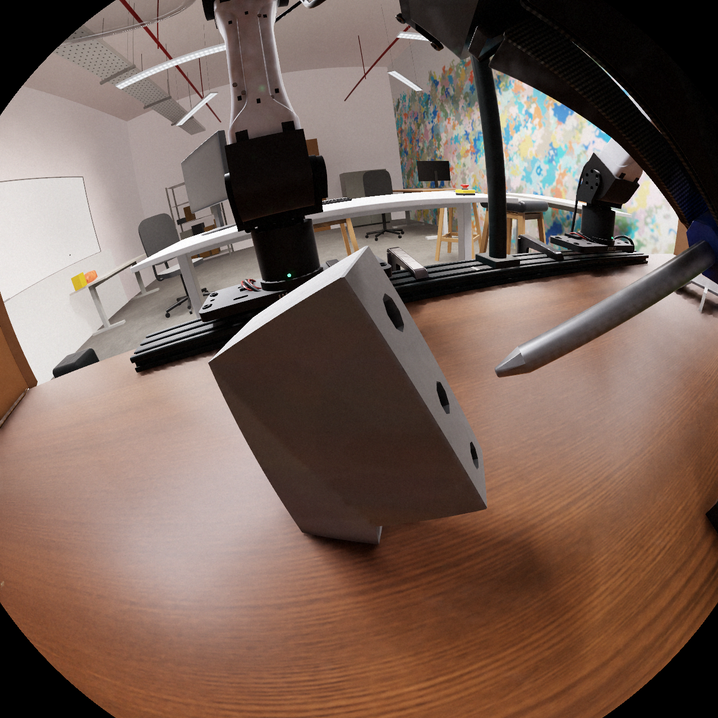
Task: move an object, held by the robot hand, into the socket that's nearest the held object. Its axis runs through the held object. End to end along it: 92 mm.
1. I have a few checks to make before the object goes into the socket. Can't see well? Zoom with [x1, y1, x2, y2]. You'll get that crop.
[370, 220, 640, 490]
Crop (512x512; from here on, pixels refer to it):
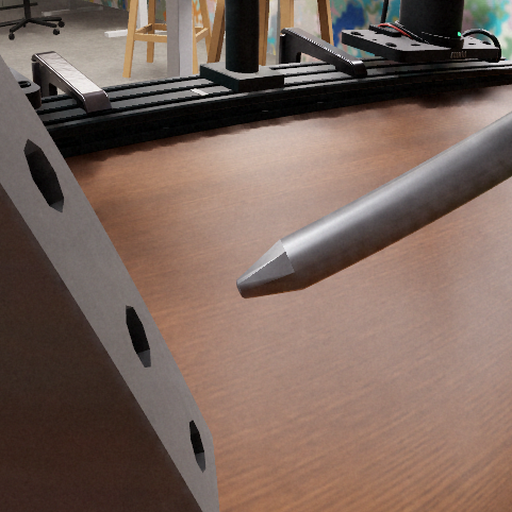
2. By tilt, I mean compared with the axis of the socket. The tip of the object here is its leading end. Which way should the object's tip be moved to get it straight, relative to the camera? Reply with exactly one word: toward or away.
toward
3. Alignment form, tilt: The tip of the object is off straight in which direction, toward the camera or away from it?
The tip is off straight by 3.8° away from the camera.
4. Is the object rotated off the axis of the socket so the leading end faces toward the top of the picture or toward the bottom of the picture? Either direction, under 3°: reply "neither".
down
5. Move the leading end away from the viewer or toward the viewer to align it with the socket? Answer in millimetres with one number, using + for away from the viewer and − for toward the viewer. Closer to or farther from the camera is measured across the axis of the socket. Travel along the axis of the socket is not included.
4.1
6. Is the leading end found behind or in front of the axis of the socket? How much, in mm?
4.1 mm in front
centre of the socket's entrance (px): (138, 336)
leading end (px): (239, 290)
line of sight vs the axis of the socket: 76.2°
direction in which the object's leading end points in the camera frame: [-0.76, 0.43, 0.48]
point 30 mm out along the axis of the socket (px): (342, 259)
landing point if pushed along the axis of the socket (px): (129, 330)
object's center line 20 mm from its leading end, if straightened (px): (381, 233)
